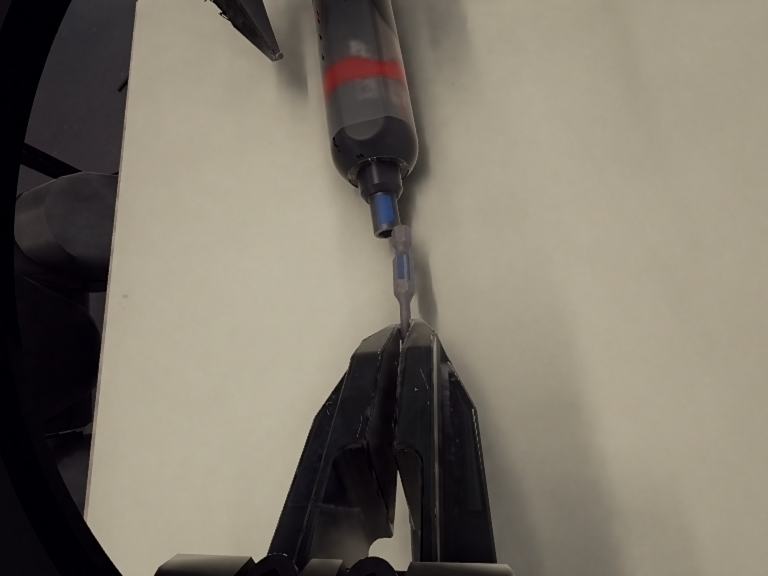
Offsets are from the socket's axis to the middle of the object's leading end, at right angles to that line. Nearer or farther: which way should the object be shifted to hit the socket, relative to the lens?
Farther

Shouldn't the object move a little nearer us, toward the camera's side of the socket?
No

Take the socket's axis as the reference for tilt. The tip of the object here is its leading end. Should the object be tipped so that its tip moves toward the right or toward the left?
Its tip should move toward the left.

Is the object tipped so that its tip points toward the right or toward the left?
Its tip points toward the right.

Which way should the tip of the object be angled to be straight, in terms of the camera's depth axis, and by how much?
Toward the camera, 12°

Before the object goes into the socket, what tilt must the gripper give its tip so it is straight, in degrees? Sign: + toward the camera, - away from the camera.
+12°

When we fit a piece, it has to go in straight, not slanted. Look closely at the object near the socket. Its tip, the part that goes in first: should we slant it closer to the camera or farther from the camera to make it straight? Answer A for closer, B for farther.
A

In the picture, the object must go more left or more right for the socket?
More left
